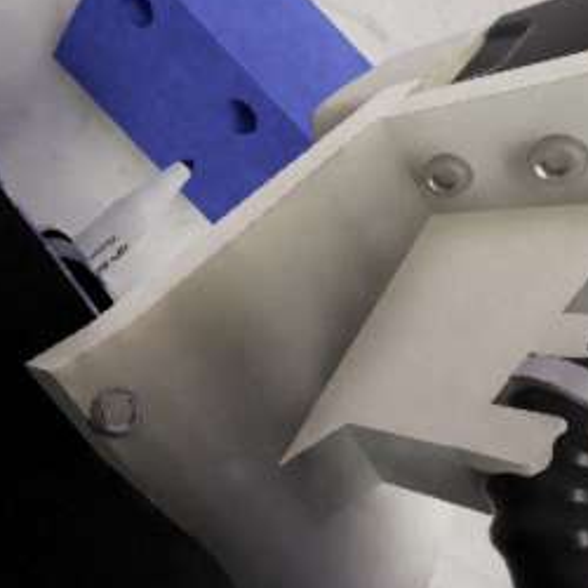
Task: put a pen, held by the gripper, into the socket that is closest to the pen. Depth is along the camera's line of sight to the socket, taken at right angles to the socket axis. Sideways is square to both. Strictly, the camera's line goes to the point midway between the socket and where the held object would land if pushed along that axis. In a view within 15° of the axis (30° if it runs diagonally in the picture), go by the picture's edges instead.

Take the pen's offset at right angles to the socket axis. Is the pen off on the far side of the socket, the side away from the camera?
Yes

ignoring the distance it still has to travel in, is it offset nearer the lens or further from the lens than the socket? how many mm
further from the lens, 2 mm

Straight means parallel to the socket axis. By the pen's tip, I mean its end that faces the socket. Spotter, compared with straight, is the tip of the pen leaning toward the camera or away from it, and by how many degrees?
Toward the camera, 7°

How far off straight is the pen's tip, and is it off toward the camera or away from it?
7°, toward the camera

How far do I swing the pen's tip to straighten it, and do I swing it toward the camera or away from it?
7°, away from the camera

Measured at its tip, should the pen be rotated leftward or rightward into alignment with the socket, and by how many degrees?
Leftward, 3°

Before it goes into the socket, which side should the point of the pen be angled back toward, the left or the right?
It should be angled back toward the left.

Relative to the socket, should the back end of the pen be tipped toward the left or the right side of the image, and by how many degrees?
Toward the right side, 3 degrees
